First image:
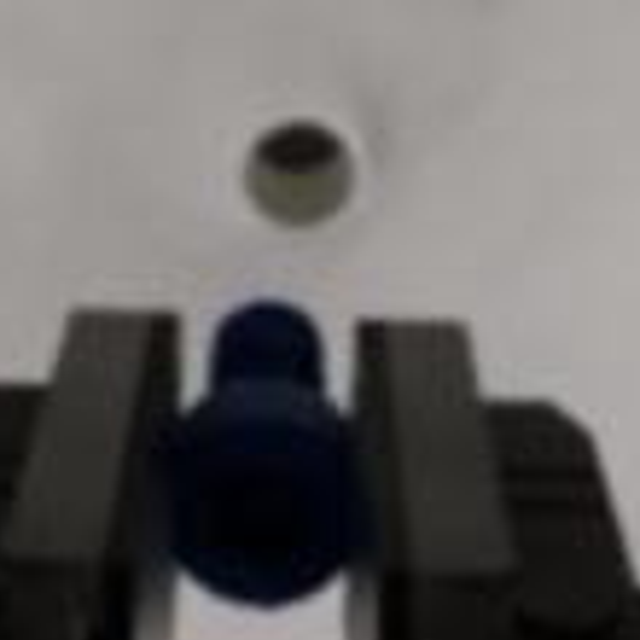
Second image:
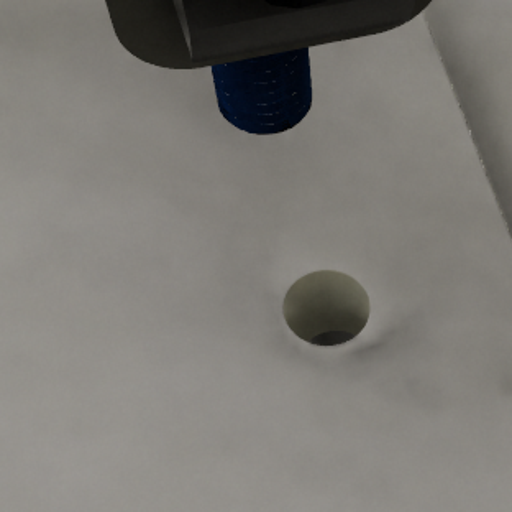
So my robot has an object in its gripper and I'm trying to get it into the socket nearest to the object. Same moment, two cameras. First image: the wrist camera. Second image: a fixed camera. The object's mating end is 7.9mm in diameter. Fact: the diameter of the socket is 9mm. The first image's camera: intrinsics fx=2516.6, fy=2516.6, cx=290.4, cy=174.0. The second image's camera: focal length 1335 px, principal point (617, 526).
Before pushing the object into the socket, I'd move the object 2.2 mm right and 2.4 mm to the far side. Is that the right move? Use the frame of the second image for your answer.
Not yet. That move goes the wrong way. Tilt the object's back end 2° left, pivoting on its leading end. Move the object 2.2 mm right and 2.4 mm to the near side. Then guide it straight in.
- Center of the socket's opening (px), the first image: (299, 175)
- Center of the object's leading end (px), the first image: (267, 350)
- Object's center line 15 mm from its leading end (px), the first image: (265, 433)
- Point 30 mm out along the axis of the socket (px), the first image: (304, 315)
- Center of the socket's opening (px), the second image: (326, 306)
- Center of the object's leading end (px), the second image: (265, 97)
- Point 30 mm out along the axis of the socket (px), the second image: (298, 132)
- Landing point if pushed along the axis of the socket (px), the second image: (302, 290)
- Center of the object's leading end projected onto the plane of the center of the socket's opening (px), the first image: (266, 196)
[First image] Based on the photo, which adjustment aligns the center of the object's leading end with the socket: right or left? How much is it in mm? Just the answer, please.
Right, 2.7 mm
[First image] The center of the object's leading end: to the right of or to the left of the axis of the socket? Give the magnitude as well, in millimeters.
Left, 2.7 mm
